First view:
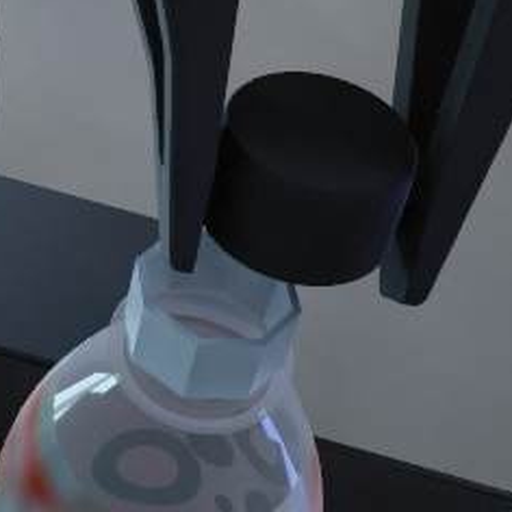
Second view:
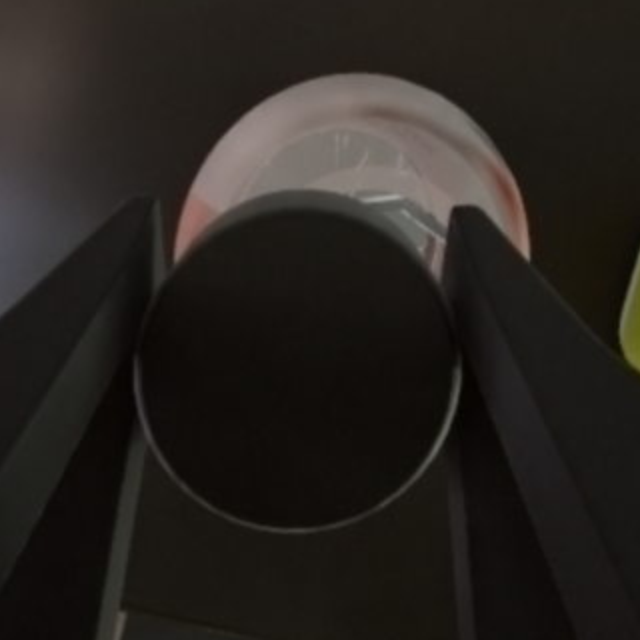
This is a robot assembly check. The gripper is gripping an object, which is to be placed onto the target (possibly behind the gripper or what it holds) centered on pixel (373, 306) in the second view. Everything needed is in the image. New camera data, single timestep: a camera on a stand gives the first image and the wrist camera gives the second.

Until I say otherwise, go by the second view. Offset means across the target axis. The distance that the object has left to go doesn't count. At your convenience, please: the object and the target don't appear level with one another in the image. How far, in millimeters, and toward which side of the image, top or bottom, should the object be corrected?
Toward the top, 1.4 mm
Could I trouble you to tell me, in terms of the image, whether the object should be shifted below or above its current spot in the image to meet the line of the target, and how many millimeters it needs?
Above, 1.4 mm
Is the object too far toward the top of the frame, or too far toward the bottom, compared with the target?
Too far toward the bottom
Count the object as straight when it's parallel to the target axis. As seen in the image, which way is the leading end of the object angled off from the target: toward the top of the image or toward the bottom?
top
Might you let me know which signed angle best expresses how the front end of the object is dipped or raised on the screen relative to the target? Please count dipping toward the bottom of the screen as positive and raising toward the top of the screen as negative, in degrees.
-4°
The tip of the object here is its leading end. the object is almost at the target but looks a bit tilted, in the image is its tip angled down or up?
its tip is angled up.
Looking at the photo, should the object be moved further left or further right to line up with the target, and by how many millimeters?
Further right, 8.6 mm
